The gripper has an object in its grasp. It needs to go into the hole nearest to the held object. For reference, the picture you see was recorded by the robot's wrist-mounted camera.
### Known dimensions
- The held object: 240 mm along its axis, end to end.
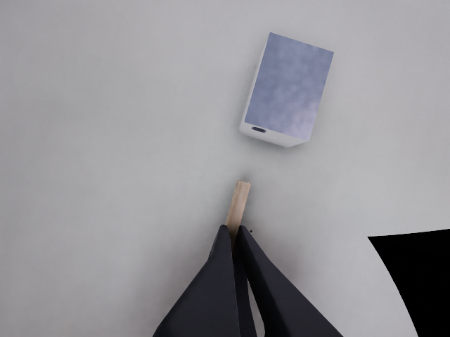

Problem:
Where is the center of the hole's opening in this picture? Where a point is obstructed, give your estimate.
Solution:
[259, 129]

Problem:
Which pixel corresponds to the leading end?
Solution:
[244, 181]

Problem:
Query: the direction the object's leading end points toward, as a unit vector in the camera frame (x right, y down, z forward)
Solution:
[0.26, -0.96, 0.03]

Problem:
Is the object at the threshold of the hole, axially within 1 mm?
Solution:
no

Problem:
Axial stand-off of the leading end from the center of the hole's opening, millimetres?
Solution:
29.7 mm

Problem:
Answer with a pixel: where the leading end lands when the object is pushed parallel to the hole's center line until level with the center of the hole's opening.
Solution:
[258, 130]

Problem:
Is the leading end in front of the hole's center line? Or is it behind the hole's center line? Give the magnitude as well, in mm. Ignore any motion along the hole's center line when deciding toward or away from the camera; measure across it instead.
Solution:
Hard to tell from this view: probably between 5.0 mm in front and 6.0 mm behind. I'd look again from closer, or from another side.
